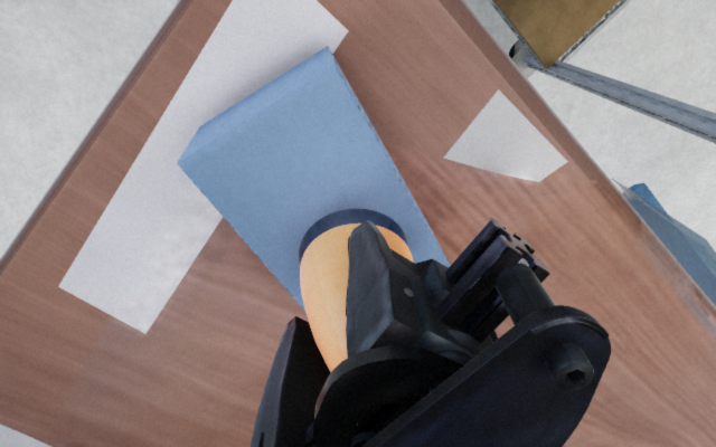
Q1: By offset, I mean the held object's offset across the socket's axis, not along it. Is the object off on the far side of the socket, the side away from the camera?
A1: No
